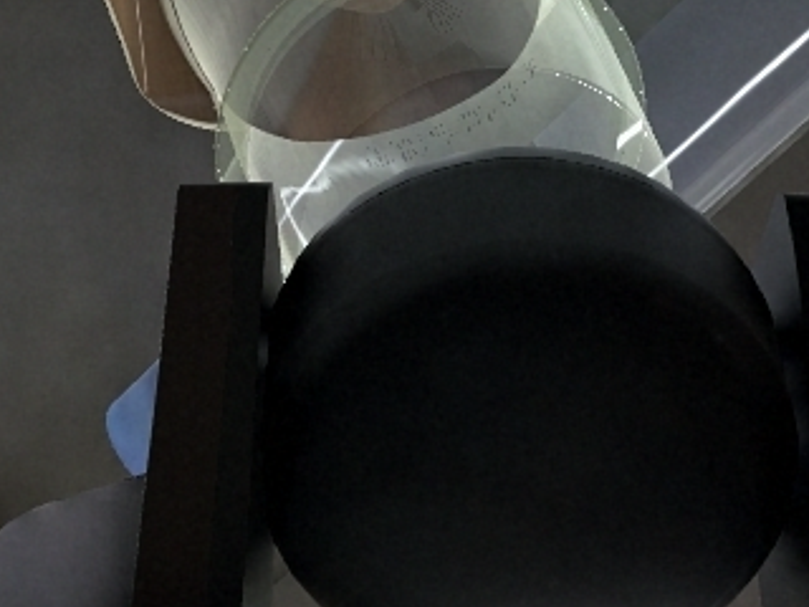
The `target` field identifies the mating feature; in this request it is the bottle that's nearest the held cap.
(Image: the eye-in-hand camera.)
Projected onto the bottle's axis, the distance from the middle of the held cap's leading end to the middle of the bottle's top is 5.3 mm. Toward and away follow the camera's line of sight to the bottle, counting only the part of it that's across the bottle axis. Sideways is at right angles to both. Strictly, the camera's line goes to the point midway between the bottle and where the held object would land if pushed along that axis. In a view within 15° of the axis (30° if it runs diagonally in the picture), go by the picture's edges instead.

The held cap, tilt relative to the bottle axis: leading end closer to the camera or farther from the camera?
Farther

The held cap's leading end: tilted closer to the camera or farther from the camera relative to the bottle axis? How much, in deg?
Farther, 7 deg

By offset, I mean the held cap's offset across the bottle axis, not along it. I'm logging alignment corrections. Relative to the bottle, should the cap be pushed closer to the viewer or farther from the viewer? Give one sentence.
It should be pushed closer to the viewer.

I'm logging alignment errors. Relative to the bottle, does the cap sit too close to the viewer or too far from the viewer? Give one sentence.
It sits too far from the viewer.

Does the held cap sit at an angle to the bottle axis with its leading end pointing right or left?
Right
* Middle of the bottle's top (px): [490, 246]
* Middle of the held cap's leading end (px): [514, 369]
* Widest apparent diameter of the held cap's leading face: 502 px
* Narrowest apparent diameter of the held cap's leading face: 420 px
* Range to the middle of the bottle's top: 12.7 cm
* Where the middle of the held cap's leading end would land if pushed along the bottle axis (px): [498, 332]
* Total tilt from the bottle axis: 12 deg
